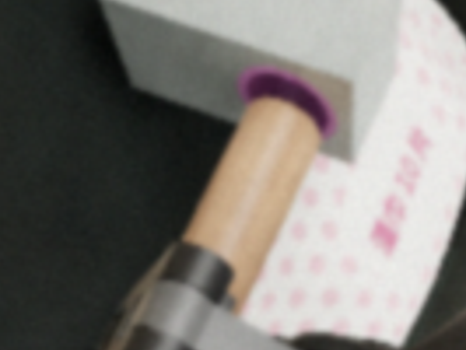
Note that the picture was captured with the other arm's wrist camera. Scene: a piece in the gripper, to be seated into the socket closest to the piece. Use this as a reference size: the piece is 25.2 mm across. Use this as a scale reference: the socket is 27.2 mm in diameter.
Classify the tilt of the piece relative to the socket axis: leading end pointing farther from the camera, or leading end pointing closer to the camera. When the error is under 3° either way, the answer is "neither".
neither
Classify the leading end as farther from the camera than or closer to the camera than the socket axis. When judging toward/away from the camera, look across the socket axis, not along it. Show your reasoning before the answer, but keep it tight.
Leading end at [285, 122], socket at [287, 105]
Gap along the axis ≈ 2.5 mm
Pushed straight in, it lands at [289, 115]
Its miss has a component of 8.2 px farther from the camera
Scale that way ≈ 1.71 px/mm
Offset = 8.2 / 1.71 = 4.8 mm
Answer: farther
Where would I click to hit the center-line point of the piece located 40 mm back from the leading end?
[232, 233]
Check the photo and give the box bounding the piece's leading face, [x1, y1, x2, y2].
[249, 94, 322, 149]
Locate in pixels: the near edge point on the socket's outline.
[298, 82]
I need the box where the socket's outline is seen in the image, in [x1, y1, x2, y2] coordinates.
[246, 73, 328, 135]
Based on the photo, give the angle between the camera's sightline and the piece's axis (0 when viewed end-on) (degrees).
60°
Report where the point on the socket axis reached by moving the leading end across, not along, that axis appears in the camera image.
[283, 112]
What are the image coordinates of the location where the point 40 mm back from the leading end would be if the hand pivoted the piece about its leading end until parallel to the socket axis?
[232, 233]
